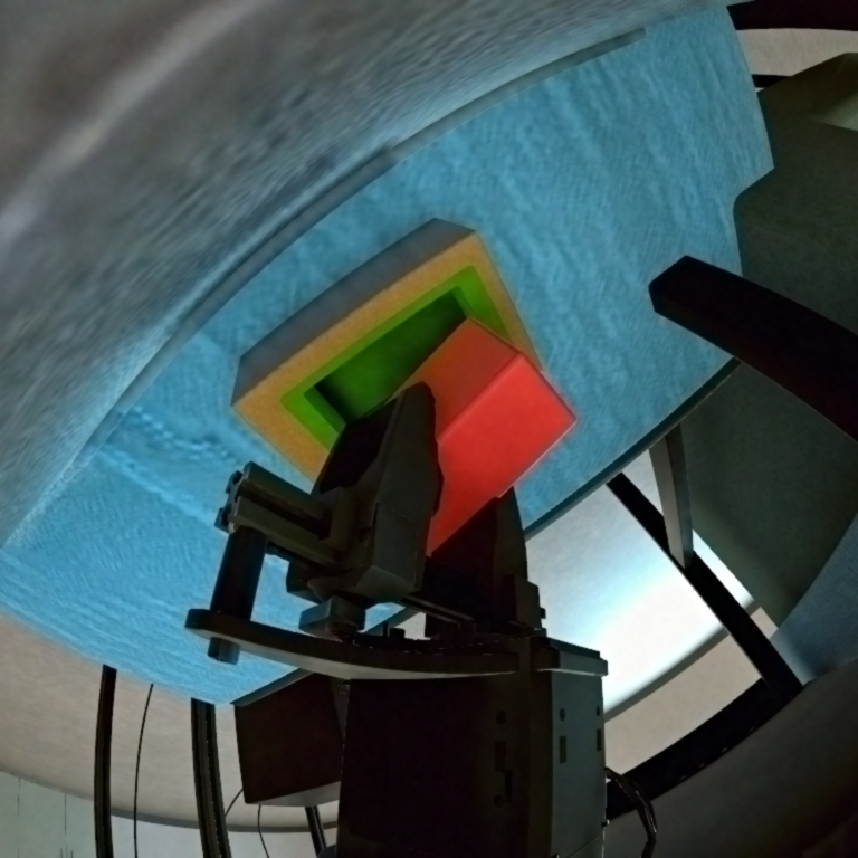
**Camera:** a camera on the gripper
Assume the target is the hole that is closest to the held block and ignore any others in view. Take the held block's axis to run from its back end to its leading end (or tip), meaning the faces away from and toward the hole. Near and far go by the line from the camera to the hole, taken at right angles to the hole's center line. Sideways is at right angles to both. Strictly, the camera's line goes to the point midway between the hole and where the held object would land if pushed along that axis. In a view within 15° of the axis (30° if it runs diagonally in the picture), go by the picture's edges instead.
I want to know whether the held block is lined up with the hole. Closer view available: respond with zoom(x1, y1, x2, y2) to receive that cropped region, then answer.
zoom(250, 200, 620, 570)
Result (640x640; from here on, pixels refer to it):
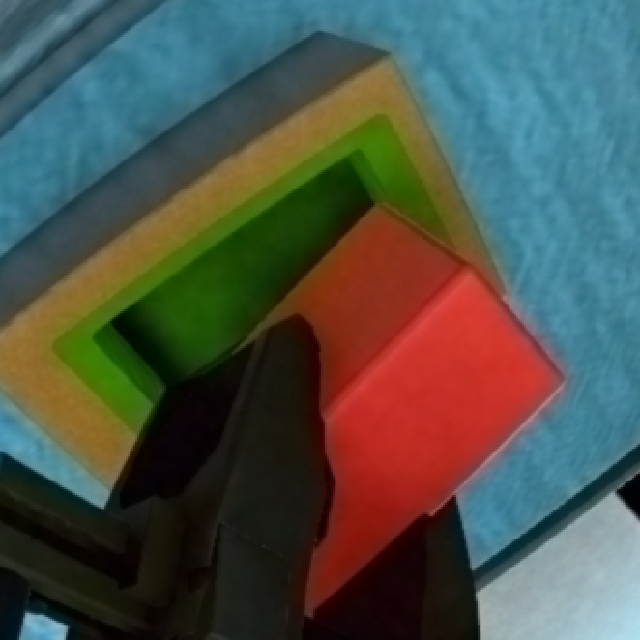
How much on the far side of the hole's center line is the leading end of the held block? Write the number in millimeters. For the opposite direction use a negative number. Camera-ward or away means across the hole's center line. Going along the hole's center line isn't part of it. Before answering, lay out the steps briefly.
Leading end at [309, 377], hole at [264, 298]
Gap along the axis ≈ 19.3 mm
Pushed straight in, it lands at [280, 326]
Its miss has a component of 32.0 px away from the camera
Scale that way ≈ 4.44 px/mm
Offset = 32.0 / 4.44 = 7.2 mm
=> +7.2
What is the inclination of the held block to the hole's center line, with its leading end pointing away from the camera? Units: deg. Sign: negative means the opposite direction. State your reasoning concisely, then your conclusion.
Leading end at [309, 377]
20 mm back along its center line: [351, 440]
If it were straight, that would be at [348, 445]
The difference has a component of 2.9 px toward the camera
At about 4.82 px/mm, that's 2.9 / 4.82 = 0.6 mm
Its back end leans asin(0.6 / 20) = 2° that way, so its leading end points away from the camera
=> +2
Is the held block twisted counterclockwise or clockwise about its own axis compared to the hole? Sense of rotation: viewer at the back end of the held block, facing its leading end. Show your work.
Across its leading end, its midline runs from [196, 493] to [431, 253]
Matched to the hole, that would run from [173, 475] to [448, 278]
So it's rolled about 12° counterclockwise
=> Counterclockwise
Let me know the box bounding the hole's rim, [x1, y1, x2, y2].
[89, 146, 427, 435]
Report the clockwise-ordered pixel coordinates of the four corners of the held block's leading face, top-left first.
[379, 197], [475, 304], [252, 526], [134, 456]
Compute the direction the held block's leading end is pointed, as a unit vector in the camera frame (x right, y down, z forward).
[-0.32, -0.50, 0.81]
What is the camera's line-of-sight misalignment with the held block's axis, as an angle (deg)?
35°
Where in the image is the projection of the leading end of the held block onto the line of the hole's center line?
[293, 347]
